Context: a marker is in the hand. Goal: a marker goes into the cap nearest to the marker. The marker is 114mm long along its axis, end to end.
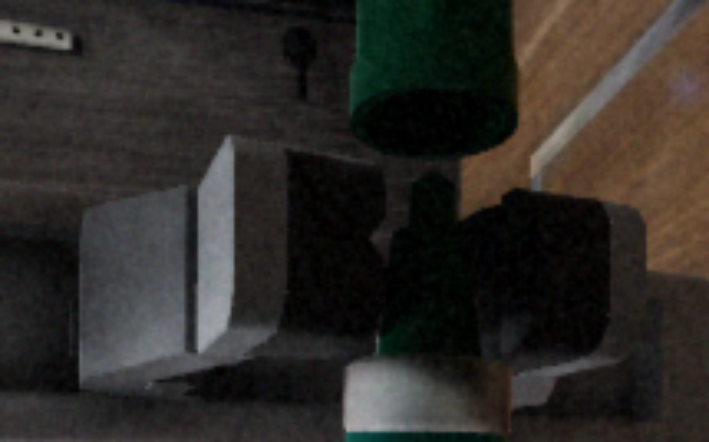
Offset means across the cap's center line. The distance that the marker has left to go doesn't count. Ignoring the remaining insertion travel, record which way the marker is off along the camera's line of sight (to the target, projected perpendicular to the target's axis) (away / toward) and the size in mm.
Toward, 3.3 mm
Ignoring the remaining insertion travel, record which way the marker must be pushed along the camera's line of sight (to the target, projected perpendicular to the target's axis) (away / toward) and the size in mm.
Away, 3.3 mm
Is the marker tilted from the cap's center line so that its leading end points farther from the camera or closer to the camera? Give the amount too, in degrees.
Closer, 2 deg
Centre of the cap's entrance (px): x=433, y=125
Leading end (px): x=432, y=166
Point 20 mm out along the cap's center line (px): x=431, y=315
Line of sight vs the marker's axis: 69 deg
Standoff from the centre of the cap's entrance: 5.7 mm
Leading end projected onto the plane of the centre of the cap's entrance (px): x=433, y=110
